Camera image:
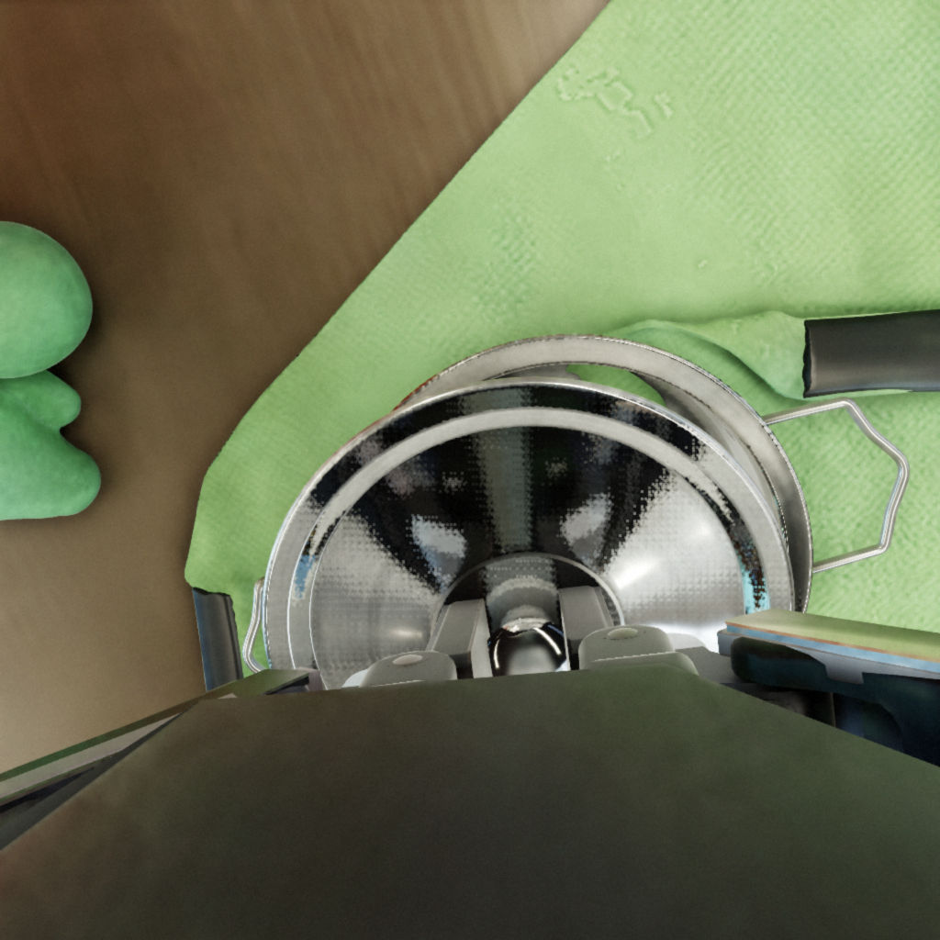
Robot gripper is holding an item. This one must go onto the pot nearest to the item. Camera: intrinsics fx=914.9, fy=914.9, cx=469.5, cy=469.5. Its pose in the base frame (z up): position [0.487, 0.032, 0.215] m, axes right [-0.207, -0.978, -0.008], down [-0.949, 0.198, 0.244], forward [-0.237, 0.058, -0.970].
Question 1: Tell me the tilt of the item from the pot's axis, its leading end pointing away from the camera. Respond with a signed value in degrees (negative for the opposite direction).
-8
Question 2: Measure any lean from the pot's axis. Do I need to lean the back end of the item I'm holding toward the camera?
Yes.
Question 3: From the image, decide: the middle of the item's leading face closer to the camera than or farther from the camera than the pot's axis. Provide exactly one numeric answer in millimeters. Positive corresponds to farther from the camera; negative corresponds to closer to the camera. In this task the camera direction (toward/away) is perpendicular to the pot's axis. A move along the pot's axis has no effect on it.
0.2
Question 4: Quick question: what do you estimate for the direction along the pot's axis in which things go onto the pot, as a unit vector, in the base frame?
[0.00, 0.00, -1.00]
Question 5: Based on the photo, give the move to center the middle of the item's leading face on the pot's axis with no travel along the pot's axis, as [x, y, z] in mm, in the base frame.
[0.2, -10.2, 0.0]
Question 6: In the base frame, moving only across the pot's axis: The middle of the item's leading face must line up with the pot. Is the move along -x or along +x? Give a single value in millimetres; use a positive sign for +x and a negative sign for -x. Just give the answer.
0.2
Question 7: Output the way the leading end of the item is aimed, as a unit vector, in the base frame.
[0.14, -0.02, -0.99]
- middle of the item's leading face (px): [526, 627]
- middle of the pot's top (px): [570, 578]
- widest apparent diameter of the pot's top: 485 px
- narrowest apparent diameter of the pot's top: 457 px
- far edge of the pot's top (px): [611, 790]
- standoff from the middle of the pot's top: 19.6 mm
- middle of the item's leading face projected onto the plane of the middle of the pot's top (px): [521, 588]
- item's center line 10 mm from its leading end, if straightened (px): [529, 651]
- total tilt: 8 degrees
